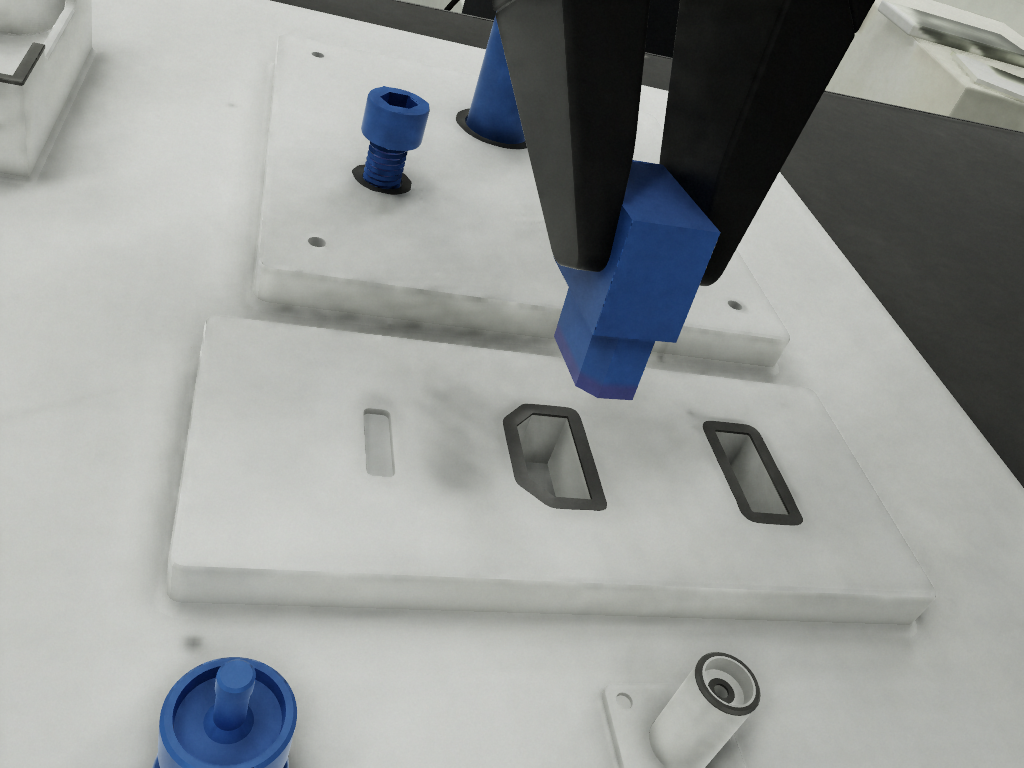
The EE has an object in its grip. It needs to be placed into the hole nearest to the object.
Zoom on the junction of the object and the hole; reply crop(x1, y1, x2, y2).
crop(370, 140, 800, 570)
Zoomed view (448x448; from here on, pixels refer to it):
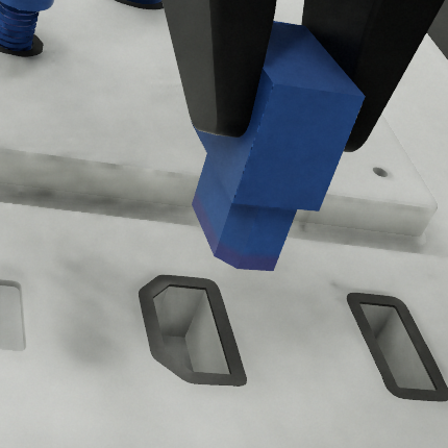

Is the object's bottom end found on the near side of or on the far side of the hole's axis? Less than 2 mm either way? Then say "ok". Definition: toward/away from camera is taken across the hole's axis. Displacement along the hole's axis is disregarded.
ok

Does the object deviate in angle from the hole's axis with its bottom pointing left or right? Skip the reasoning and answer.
Right

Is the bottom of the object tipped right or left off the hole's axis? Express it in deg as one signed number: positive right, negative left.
4

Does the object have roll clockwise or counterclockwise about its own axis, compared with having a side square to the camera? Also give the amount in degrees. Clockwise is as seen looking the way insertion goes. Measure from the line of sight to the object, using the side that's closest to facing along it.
26° counterclockwise

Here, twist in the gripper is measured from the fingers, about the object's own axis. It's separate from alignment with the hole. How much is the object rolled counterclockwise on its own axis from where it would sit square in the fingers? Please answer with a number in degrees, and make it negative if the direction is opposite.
0

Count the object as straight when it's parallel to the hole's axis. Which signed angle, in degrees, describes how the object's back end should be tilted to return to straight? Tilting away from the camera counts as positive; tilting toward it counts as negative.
-4°

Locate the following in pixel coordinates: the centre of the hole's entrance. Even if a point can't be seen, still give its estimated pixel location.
[189, 326]

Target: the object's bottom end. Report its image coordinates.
[228, 232]

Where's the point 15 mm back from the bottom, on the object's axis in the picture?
[260, 138]

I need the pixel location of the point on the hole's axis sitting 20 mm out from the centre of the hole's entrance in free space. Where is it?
[232, 227]

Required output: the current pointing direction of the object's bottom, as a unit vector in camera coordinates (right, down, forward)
[-0.23, 0.81, 0.54]

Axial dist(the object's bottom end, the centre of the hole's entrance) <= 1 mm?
No

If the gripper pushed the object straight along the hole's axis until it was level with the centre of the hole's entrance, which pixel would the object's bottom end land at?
[186, 327]
